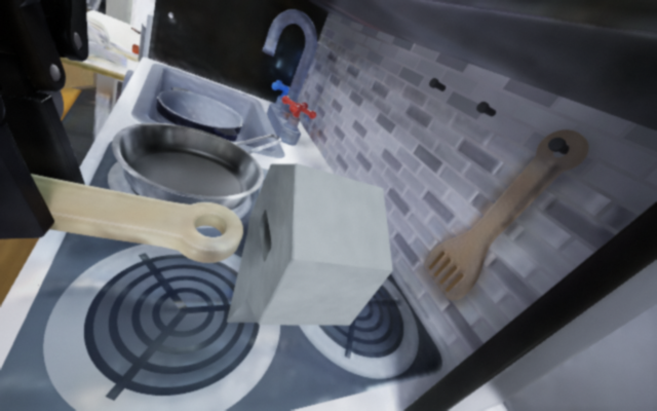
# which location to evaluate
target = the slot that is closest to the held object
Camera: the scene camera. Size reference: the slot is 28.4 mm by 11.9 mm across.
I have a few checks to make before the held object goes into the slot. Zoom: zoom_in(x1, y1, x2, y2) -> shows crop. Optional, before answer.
zoom_in(0, 0, 390, 390)
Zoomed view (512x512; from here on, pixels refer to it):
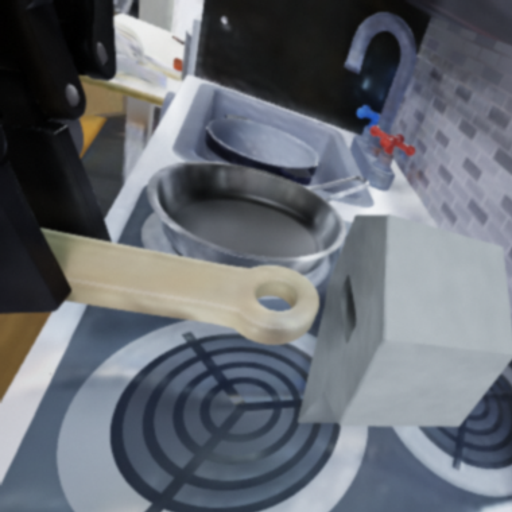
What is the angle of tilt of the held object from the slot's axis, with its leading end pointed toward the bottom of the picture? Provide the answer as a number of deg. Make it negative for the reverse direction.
+1
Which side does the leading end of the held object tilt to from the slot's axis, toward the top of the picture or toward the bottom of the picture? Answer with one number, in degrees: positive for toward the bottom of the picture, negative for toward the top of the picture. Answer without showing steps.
+1
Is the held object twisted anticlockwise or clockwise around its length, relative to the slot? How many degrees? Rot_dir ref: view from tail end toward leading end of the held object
9° clockwise
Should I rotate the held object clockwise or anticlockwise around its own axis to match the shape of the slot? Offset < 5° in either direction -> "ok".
anticlockwise
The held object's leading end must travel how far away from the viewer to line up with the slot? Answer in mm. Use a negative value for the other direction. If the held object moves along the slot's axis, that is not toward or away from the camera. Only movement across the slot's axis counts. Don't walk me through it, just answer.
+4.1
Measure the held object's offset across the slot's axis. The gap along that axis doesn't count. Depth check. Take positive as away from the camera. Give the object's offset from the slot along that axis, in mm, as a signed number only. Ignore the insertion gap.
-4.1
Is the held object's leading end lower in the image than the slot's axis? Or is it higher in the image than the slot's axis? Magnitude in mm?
3.1 mm lower
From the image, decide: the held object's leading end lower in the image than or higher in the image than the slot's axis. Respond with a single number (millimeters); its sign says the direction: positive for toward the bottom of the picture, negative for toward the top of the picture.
+3.1
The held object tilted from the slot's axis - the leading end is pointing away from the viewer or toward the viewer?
toward
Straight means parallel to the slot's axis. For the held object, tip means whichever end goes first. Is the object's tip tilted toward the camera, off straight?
Yes.
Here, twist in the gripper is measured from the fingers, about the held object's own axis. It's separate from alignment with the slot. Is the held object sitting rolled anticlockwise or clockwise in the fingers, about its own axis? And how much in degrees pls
6° clockwise
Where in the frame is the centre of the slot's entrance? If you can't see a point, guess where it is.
[347, 307]
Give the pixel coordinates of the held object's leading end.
[316, 311]
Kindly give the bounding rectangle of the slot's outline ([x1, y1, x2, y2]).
[339, 271, 357, 346]
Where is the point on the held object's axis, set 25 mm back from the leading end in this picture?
[237, 297]
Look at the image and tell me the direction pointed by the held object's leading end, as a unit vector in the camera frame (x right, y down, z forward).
[0.89, 0.22, 0.40]
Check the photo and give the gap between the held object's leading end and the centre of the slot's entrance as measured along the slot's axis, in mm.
11.7
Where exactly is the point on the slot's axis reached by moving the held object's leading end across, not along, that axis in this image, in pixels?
[316, 302]
